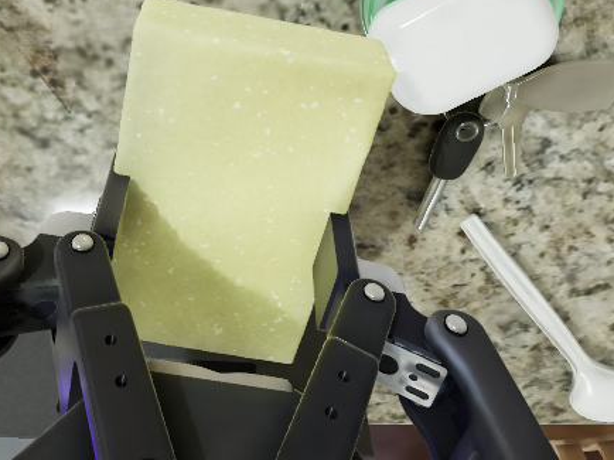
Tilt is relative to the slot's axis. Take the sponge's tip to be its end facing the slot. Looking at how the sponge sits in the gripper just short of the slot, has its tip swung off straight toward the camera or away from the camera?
Its tip has swung 2° away from the camera.
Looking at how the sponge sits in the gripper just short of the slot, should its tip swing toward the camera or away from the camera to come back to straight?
Its tip should swing 2° toward the camera.
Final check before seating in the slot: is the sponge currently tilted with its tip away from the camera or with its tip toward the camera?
It is tilted with its tip 2° away from the camera.
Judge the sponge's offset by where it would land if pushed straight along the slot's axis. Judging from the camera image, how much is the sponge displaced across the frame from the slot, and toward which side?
12.7 mm toward the right
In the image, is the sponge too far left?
No
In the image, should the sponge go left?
Yes
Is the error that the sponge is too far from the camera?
No
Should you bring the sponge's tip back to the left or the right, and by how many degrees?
The right, 9°
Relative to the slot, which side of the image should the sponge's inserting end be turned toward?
Right
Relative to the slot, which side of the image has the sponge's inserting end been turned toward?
Left
